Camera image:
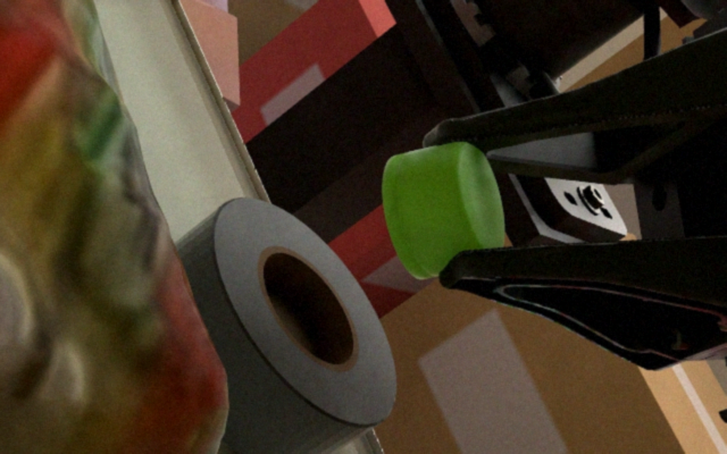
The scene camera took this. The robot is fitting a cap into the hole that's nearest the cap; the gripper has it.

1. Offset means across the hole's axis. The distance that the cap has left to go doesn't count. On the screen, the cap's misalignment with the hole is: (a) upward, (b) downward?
(a) upward

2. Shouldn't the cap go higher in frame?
No

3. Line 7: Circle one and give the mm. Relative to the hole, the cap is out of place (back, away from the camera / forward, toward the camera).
Forward, toward the camera, 3 mm

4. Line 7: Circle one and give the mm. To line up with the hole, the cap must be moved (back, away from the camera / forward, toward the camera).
Back, away from the camera, 3 mm

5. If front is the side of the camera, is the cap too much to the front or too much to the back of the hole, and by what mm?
Too much to the front, 3 mm.

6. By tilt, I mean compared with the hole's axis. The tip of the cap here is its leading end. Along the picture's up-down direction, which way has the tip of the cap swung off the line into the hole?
Upward

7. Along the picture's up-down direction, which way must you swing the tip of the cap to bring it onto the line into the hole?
Downward
